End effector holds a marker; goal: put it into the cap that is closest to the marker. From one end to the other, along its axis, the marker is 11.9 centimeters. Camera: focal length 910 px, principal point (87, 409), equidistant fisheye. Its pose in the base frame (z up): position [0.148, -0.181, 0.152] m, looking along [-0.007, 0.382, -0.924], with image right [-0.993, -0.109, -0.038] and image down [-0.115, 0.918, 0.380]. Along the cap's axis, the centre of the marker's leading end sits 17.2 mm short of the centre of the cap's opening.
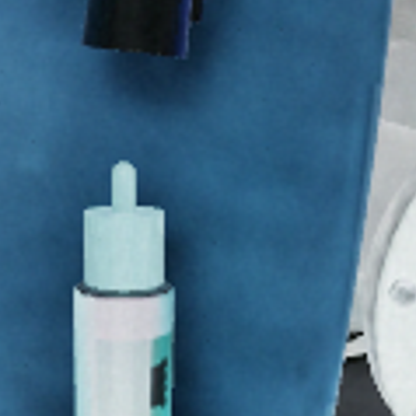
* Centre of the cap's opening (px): (133, 52)
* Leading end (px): (123, 161)
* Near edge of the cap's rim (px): (133, 52)
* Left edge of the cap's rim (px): (88, 47)
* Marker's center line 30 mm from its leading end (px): (124, 346)
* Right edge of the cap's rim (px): (178, 57)
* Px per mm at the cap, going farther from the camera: 0.0
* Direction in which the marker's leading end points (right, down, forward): [-0.01, -0.93, -0.36]
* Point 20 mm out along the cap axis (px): (118, 177)
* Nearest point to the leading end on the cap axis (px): (120, 159)
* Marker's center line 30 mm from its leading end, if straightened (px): (101, 343)
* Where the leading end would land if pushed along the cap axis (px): (136, 52)

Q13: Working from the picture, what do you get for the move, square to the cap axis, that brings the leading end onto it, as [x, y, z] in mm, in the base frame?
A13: [0.5, 0.0, -2.1]

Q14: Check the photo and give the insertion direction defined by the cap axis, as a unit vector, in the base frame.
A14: [0.00, -1.00, 0.00]

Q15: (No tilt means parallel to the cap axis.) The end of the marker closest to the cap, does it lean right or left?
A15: It leans left.

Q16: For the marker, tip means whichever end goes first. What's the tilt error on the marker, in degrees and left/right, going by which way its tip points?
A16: 7° left

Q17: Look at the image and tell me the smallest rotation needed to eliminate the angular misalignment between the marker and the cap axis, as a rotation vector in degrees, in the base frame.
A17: [-1, 0, -7]
